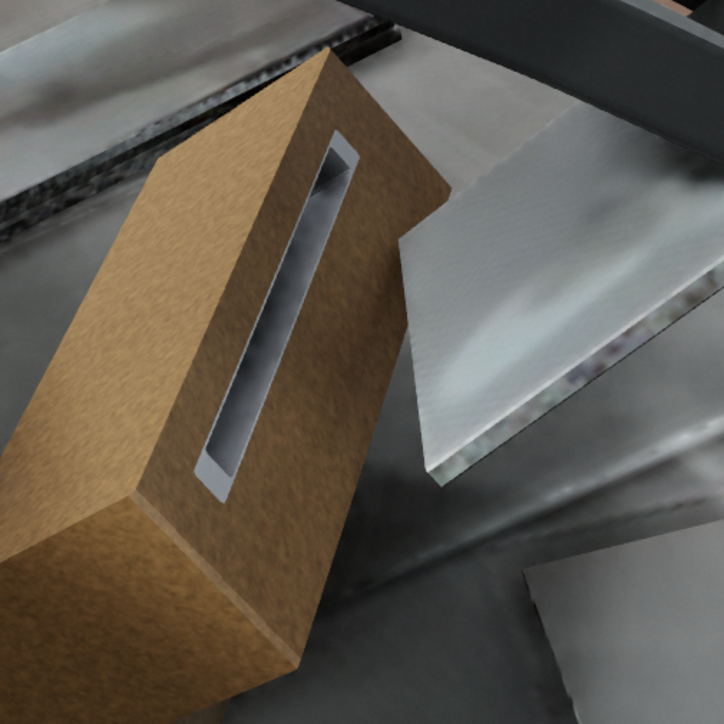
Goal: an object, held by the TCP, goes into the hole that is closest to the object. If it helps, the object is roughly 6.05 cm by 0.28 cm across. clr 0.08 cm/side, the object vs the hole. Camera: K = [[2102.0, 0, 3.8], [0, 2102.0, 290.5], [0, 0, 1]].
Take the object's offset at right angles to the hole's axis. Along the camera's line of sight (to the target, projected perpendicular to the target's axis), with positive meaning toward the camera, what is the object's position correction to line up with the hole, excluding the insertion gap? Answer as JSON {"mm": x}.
{"mm": 4}
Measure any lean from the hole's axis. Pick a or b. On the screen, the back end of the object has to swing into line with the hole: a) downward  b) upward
a
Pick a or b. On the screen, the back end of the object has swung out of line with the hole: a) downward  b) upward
b
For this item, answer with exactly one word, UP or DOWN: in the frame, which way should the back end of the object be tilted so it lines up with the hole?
DOWN
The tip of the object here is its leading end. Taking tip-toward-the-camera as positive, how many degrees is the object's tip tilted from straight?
15.3 degrees
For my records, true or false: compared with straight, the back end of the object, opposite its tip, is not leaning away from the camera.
False
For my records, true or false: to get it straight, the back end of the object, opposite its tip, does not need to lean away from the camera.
True
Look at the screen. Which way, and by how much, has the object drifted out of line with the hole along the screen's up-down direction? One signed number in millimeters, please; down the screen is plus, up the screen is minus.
+13 mm
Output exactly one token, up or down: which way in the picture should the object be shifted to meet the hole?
up
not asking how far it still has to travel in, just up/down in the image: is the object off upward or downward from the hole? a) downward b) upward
a
